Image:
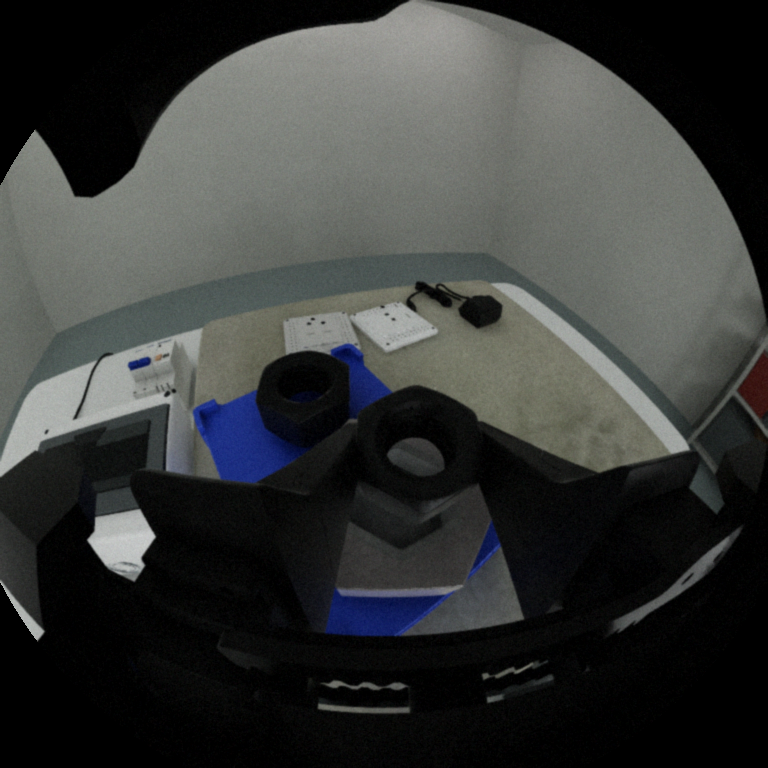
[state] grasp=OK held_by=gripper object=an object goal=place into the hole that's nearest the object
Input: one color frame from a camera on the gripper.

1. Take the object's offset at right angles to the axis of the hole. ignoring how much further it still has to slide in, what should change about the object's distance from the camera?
make it closer
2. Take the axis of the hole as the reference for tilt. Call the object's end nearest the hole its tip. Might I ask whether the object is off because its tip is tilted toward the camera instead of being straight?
No
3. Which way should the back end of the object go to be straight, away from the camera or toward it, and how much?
Away from the camera, 11 degrees.
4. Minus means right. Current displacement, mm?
-3 mm
